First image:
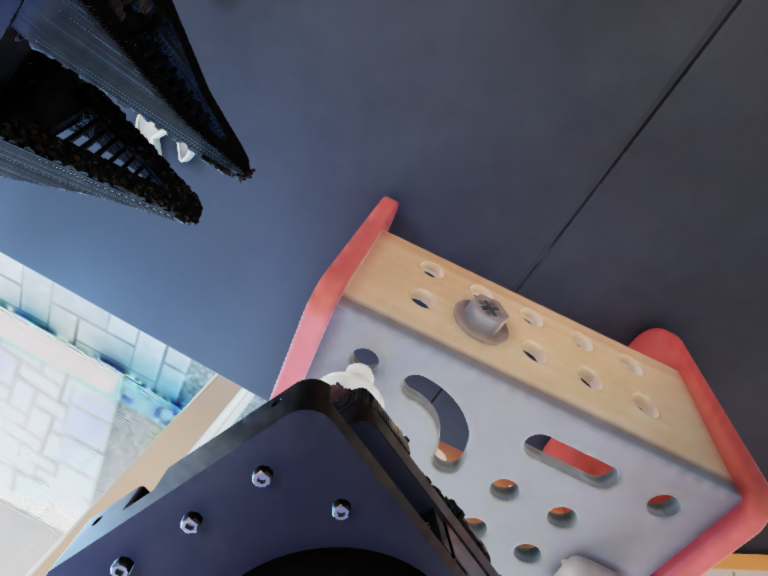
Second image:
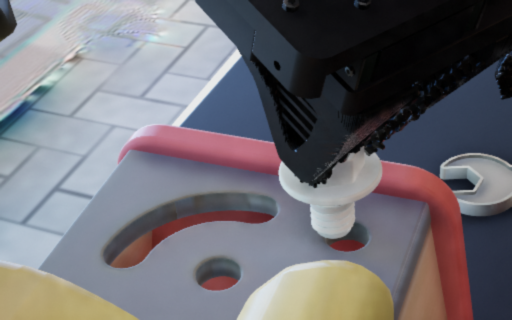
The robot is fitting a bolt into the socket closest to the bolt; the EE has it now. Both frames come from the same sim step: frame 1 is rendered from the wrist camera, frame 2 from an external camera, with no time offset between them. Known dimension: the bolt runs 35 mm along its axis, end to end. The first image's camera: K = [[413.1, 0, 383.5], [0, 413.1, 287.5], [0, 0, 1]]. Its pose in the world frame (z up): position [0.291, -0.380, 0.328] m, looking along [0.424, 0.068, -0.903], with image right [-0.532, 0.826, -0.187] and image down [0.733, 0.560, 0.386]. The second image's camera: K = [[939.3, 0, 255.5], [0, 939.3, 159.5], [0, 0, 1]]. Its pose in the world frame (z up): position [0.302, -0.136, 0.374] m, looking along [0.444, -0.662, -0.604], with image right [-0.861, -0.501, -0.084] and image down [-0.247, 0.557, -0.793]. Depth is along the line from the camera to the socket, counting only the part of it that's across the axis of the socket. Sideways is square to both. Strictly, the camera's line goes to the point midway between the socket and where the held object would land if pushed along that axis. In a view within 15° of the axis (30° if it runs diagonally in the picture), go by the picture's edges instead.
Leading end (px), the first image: (360, 372)
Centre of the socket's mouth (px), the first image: (364, 361)
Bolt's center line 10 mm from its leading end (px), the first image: (354, 384)
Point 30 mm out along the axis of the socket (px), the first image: (348, 398)
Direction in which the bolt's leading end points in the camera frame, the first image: [0.20, -0.39, 0.90]
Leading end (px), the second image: (333, 226)
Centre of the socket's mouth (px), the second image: (347, 235)
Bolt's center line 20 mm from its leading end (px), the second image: (331, 180)
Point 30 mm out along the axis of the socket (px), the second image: (344, 167)
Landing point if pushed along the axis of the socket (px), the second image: (334, 234)
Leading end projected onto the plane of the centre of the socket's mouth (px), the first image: (361, 368)
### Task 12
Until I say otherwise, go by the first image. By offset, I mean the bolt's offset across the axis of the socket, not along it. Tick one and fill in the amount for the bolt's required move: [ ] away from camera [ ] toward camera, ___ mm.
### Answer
Toward camera, 4.6 mm
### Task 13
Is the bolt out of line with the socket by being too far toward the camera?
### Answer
No
